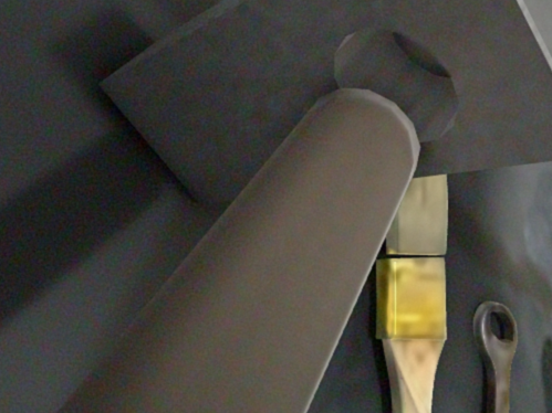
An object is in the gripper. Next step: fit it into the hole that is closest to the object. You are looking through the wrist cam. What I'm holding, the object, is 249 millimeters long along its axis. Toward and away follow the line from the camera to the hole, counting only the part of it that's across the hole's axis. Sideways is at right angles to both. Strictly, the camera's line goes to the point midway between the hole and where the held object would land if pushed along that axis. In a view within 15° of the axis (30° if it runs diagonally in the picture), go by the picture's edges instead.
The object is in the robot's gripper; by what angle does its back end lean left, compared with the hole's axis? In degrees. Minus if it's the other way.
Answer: -5
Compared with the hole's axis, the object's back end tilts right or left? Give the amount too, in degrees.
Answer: 5° right
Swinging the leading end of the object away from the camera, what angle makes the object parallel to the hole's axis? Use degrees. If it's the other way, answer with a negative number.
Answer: -14
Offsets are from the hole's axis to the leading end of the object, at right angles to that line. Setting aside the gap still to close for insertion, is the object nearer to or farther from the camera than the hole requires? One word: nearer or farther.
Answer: farther
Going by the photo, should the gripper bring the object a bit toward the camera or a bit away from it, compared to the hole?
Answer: A bit toward the camera, 15.1 mm.
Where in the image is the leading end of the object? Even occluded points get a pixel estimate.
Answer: (361, 140)
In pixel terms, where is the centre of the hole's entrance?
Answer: (392, 88)
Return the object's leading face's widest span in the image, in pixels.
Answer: 119
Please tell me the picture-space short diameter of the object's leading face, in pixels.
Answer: 93
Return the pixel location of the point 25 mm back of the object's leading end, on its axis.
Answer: (318, 215)
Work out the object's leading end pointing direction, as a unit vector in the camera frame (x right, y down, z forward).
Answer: [0.34, -0.53, 0.78]
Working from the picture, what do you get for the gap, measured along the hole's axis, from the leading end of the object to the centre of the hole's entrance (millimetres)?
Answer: 3.2
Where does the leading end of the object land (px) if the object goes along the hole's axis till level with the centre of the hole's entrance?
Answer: (368, 131)
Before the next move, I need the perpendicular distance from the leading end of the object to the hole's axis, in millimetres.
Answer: 15.2
